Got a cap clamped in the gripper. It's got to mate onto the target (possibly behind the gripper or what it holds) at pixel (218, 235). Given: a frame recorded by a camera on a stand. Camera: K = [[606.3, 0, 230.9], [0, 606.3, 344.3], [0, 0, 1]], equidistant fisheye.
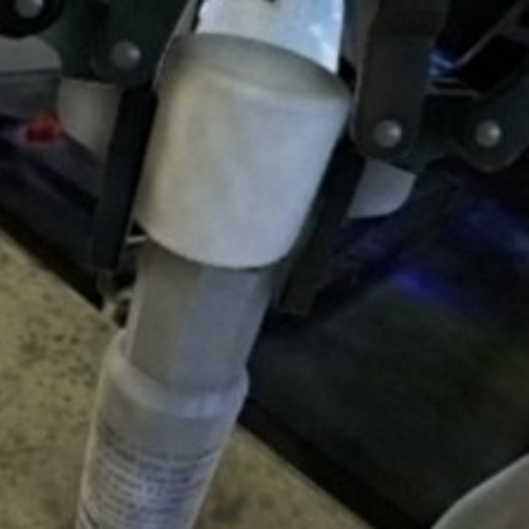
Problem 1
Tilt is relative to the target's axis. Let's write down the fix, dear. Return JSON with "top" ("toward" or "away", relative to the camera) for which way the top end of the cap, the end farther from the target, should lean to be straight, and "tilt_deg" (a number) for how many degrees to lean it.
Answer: {"top": "away", "tilt_deg": 8}

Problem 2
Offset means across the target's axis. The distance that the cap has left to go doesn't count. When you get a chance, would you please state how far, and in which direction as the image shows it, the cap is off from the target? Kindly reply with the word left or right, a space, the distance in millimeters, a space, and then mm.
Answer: left 2 mm
